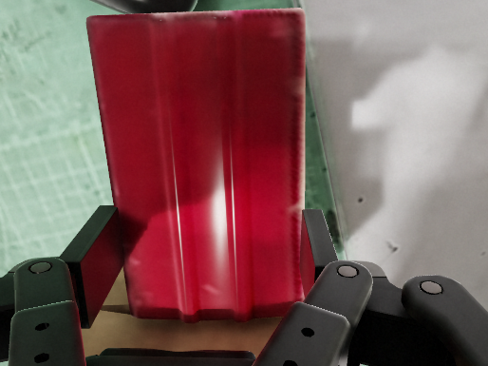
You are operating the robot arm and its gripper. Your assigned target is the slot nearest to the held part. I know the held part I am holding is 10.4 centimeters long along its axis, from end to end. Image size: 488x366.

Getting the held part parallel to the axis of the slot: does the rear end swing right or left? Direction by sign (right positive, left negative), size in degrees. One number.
-1
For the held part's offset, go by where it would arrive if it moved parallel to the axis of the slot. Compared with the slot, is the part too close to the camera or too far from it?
Too close
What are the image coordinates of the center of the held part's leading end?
(216, 319)
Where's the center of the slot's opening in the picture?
(177, 309)
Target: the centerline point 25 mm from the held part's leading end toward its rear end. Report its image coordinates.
(212, 258)
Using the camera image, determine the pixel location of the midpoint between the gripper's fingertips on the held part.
(213, 226)
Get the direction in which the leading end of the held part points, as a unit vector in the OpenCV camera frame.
[0.04, 0.94, 0.35]
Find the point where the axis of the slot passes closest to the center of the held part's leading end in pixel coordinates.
(176, 304)
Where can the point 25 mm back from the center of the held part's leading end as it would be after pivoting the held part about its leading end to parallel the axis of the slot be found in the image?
(211, 258)
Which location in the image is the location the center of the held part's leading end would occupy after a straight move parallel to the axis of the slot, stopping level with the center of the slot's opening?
(217, 324)
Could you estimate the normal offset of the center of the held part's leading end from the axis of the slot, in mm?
18.5
